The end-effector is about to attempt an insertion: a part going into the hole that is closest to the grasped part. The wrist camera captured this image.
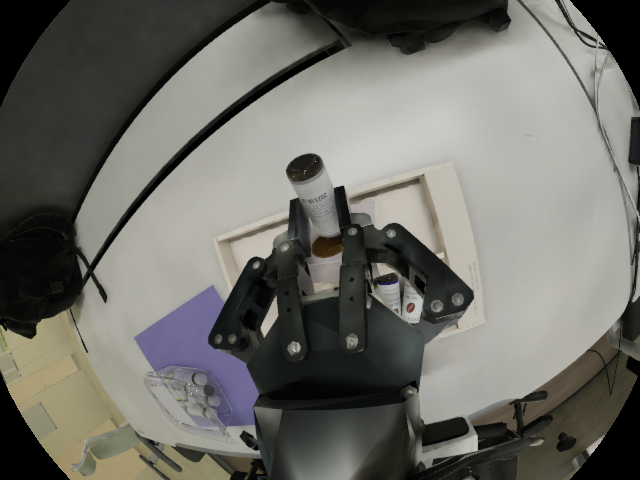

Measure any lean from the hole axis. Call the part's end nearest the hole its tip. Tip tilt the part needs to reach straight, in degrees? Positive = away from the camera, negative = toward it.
-13°
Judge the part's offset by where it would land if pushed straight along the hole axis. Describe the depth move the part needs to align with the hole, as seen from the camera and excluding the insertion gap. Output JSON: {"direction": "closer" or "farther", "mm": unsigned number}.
{"direction": "closer", "mm": 3}
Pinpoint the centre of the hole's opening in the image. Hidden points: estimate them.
[330, 243]
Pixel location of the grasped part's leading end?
[334, 232]
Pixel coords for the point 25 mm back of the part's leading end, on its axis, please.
[324, 211]
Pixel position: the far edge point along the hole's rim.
[325, 233]
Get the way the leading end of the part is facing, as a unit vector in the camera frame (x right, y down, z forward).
[0.32, 0.57, 0.75]
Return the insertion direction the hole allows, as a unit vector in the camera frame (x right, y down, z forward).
[0.36, 0.72, 0.59]
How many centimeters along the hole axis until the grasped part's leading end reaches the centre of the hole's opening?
0.6 cm
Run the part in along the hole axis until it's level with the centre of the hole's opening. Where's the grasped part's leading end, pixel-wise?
[336, 237]
